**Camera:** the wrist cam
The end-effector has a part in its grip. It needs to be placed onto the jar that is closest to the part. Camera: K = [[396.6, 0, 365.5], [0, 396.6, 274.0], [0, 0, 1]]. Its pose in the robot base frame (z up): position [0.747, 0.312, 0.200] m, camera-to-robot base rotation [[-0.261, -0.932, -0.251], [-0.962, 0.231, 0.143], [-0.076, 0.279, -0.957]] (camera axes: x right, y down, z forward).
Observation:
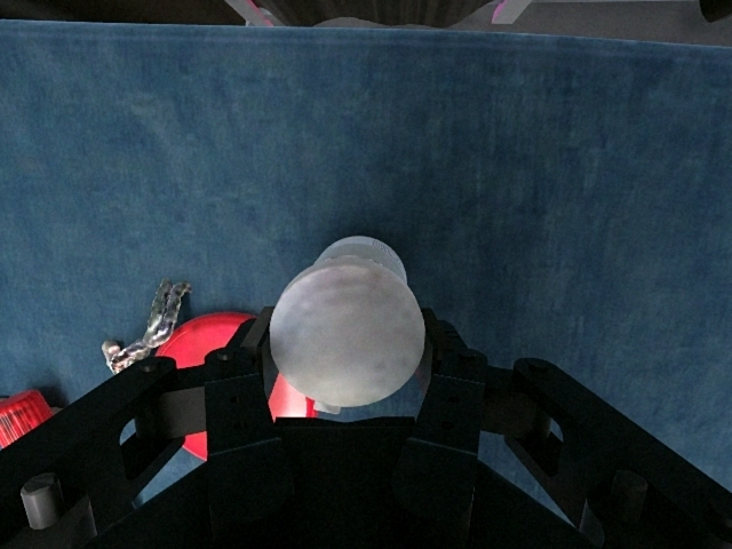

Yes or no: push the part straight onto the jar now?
No. Swing the part's back end 6.3° left, pivoting on its leading end. Shift the part 0.8 mm left and 4.1 mm farther from the camera. Then slide it straight on.
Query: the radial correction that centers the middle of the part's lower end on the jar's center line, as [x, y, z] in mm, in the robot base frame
[-3.0, 2.8, 0.0]
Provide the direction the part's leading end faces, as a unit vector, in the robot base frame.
[0.04, 0.10, -0.99]
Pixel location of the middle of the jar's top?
[350, 311]
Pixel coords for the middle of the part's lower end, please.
[348, 327]
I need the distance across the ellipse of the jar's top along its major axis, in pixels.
115
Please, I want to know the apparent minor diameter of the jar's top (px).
106
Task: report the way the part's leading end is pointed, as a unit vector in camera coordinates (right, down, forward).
[-0.03, -0.29, 0.96]
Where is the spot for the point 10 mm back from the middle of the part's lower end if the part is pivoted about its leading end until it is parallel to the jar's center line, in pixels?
[344, 340]
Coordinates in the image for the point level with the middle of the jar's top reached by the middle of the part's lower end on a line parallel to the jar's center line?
[355, 302]
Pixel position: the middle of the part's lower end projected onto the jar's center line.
[342, 337]
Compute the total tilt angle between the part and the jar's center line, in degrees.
6.4
